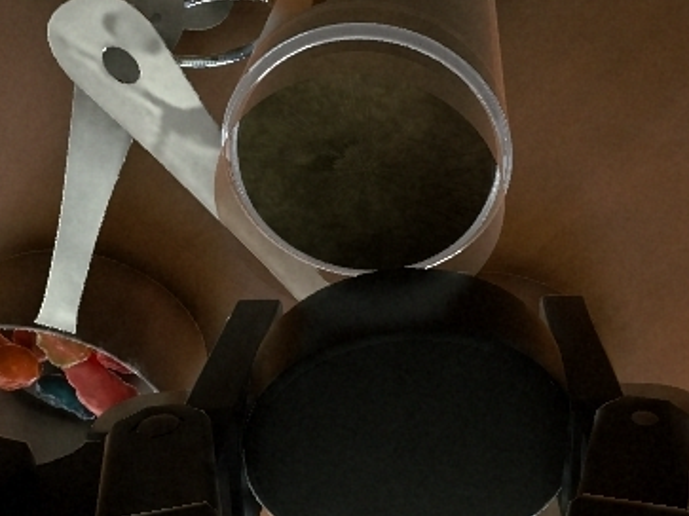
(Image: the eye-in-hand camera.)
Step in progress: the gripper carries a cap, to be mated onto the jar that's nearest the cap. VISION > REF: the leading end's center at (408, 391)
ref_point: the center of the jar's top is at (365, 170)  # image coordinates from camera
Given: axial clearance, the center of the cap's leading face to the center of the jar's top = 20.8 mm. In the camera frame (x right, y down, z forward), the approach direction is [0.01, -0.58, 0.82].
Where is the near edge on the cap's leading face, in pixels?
(424, 266)

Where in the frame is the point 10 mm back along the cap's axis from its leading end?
(411, 444)

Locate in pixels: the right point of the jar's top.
(491, 183)

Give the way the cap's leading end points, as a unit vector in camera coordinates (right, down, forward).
[-0.07, -0.57, 0.82]

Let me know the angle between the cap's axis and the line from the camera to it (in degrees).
45

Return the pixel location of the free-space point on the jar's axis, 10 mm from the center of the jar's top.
(359, 207)

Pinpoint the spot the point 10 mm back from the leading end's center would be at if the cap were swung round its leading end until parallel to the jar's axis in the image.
(405, 445)

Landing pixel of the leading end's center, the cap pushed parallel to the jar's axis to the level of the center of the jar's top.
(414, 299)

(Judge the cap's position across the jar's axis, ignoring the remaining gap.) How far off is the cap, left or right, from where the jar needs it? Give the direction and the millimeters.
9.4 mm right

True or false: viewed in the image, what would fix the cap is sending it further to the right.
False

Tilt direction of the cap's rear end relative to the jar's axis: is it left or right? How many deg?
4° right

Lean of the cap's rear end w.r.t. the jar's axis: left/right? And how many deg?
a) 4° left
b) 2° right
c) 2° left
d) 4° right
d

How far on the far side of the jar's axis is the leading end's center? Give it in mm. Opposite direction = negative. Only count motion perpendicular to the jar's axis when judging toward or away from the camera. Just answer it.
23.4

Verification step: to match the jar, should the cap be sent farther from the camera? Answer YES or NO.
NO
